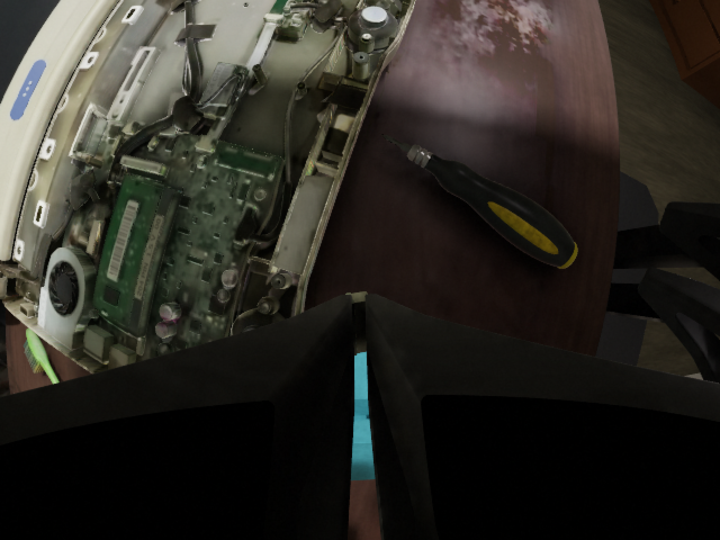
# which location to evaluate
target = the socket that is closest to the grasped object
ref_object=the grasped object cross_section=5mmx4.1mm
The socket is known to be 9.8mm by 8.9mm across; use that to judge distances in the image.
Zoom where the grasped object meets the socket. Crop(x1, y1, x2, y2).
crop(260, 250, 500, 490)
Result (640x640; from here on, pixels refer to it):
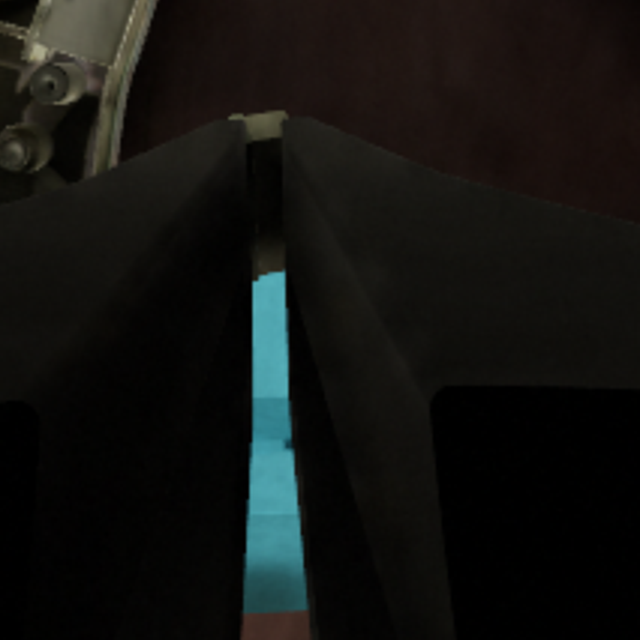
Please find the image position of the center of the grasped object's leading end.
(267, 264)
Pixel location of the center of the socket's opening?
(277, 424)
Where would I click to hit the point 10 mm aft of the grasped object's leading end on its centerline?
(264, 191)
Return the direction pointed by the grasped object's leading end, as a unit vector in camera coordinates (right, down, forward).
[0.02, 0.83, 0.56]
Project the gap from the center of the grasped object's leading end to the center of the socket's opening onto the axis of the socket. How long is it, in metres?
0.031 m
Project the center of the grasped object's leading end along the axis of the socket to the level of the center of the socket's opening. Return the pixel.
(278, 434)
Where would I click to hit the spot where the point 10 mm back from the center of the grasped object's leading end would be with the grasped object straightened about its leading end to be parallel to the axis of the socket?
(262, 188)
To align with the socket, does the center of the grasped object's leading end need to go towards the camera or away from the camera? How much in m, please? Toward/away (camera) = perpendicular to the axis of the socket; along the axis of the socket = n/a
Away, 0.002 m
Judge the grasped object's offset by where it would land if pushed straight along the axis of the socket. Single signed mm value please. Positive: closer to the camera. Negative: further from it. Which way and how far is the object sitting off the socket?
2
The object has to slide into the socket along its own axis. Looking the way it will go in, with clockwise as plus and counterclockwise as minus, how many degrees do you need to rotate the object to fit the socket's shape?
+10.6°
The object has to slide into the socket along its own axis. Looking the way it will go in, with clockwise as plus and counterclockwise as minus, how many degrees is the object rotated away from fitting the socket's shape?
-10.6°
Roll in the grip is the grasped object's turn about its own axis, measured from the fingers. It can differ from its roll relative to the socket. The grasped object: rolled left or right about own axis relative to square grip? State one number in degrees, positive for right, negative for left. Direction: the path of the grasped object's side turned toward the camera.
+12.3
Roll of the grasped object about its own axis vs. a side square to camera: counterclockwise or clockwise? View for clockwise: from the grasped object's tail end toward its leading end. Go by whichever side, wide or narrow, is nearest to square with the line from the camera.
Counterclockwise
